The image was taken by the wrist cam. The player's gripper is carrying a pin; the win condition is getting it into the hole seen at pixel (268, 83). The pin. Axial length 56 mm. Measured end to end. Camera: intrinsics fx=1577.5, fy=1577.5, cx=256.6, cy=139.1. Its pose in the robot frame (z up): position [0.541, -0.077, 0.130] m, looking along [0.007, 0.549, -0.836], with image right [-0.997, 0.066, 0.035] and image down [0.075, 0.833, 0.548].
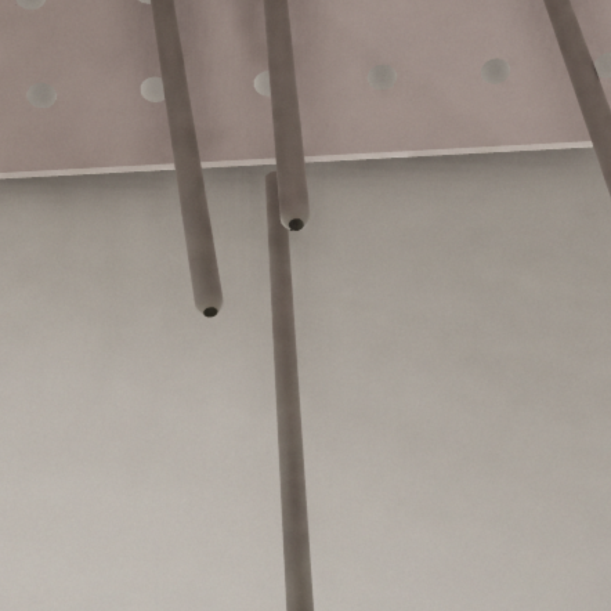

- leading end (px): (274, 175)
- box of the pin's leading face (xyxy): [264, 166, 284, 183]
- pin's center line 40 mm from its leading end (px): (297, 559)
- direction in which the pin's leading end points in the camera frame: [-0.03, -0.59, 0.81]
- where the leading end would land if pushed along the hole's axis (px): (270, 119)
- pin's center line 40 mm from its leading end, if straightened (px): (303, 536)
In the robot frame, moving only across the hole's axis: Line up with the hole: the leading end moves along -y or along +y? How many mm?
-y, 4 mm
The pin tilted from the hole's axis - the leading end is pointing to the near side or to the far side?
near side
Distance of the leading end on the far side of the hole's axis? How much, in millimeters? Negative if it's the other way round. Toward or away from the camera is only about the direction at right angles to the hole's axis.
4
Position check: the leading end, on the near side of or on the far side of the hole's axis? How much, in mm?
far side, 4 mm
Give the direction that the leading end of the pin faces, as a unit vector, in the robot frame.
[-0.01, -0.05, -1.00]
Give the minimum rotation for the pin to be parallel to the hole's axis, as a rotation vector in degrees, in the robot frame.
[3, -1, 0]
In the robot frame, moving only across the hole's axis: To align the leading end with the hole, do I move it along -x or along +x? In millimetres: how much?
0 mm
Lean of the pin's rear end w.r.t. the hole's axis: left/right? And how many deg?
left, 1°
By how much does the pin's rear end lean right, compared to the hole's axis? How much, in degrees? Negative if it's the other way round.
-1
